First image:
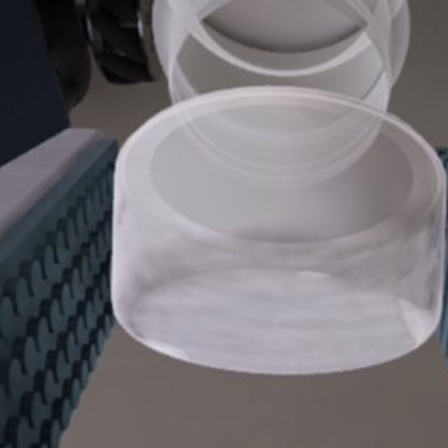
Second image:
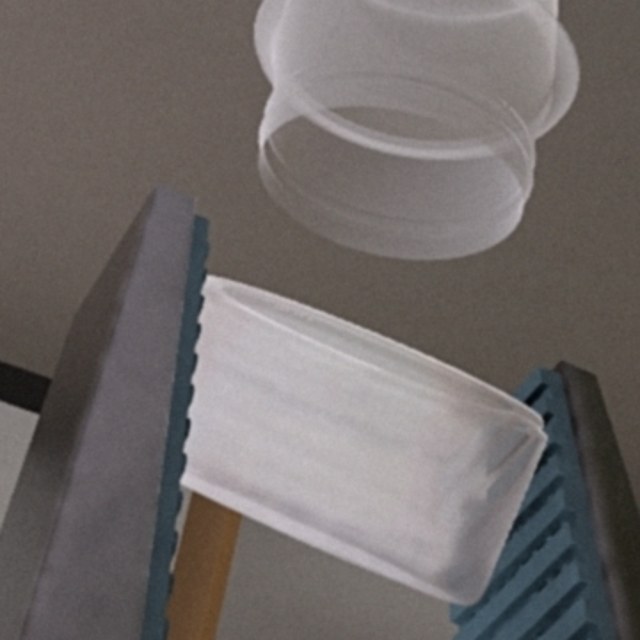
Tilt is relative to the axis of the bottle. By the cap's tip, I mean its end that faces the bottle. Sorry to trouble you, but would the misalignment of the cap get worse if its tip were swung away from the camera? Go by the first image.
No
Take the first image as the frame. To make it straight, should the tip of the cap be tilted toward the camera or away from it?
The tip should be tilted 23° away from the camera.
